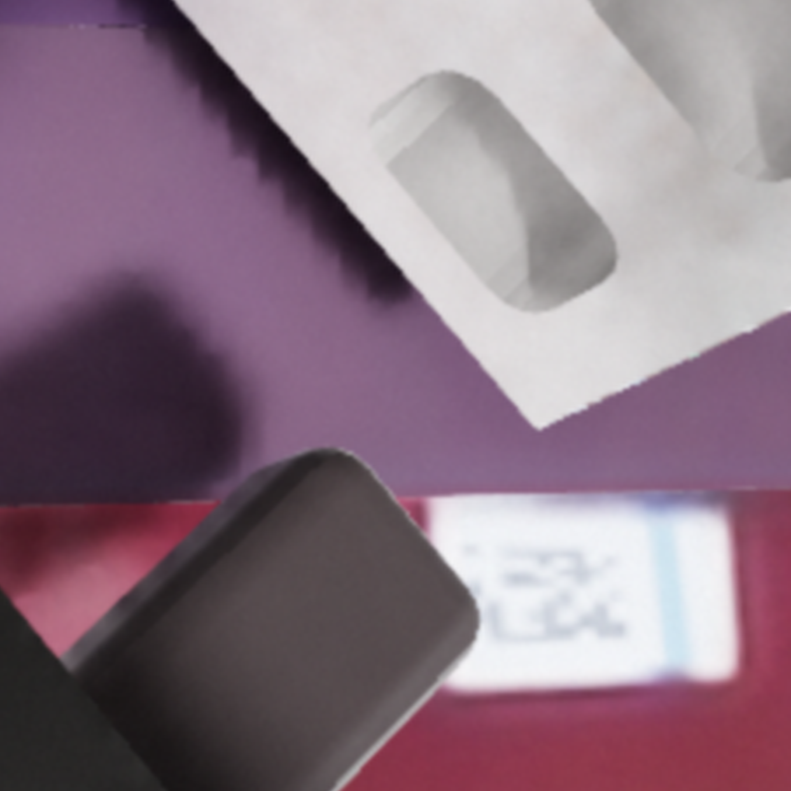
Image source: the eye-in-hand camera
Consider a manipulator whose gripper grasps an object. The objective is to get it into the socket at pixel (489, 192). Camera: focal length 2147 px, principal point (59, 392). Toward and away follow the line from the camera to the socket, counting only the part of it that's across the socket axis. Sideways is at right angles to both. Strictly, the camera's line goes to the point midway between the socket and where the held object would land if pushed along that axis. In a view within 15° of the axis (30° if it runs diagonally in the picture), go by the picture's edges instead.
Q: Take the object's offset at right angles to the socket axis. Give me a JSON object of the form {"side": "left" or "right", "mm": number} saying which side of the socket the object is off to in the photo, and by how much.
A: {"side": "right", "mm": 14.8}
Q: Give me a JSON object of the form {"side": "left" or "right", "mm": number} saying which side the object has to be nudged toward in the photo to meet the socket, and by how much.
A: {"side": "left", "mm": 14.8}
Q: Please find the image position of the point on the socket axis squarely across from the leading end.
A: (339, 338)
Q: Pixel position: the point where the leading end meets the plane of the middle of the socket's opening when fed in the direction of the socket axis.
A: (526, 385)
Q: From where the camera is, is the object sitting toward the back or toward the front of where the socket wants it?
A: back
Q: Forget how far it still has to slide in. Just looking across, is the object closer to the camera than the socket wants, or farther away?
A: farther away
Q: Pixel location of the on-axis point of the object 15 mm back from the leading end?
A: (283, 637)
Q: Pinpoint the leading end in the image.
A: (388, 533)
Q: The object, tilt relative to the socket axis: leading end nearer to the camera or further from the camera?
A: Nearer
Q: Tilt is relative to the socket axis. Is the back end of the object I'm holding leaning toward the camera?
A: No.
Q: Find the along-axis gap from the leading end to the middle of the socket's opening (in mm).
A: 23.0 mm
